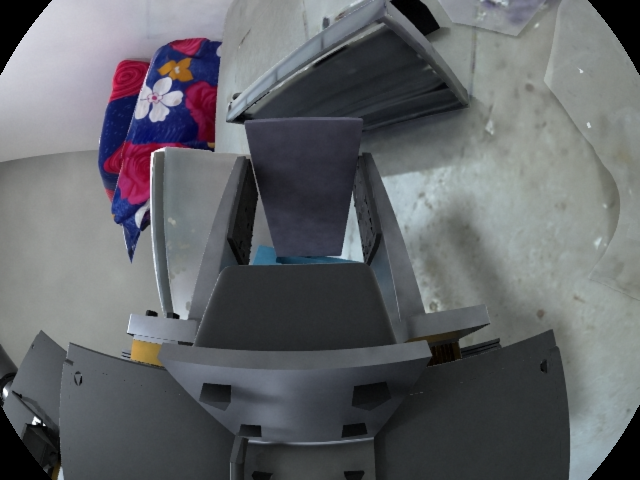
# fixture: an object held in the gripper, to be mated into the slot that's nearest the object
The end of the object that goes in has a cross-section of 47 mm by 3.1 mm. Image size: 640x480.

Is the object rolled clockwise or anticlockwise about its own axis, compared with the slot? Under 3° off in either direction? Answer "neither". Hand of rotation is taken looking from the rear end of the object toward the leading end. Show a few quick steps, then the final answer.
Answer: Across its leading end, its midline runs from (276, 255) to (340, 254)
Matched to the slot, that would run from (277, 250) to (340, 260)
So it's rolled about 12° anticlockwise
Answer: anticlockwise

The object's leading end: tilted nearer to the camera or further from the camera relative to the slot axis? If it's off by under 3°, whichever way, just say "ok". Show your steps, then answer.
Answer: If it were straight, the object would be seen about 29° from end-on
It's seen about 29° from end-on
Its rear end leans 29 - 29 = 0°
Answer: ok

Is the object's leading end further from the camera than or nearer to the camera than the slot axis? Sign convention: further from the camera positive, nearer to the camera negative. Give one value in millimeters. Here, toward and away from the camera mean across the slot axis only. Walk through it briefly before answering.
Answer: Leading end at (308, 255), slot at (311, 263)
Gap along the axis ≈ 3.1 mm
Pushed straight in, it lands at (308, 257)
Its miss has a component of 6.4 px further from the camera
Scale that way ≈ 1.22 px/mm
Offset = 6.4 / 1.22 = 5.2 mm
Answer: 5.2

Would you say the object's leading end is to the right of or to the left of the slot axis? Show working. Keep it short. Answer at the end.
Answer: Leading end at (308, 255), slot at (311, 263)
Gap along the axis ≈ 3.1 mm
Pushed straight in, it lands at (308, 257)
Its miss has a component of 2.4 px to the left
Scale that way ≈ 1.38 px/mm
Offset = 2.4 / 1.38 = 1.7 mm
Answer: left
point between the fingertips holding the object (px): (304, 174)
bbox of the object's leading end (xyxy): [276, 253, 341, 257]
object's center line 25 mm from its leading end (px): (307, 235)
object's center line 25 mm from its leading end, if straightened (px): (307, 236)
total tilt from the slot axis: 0°
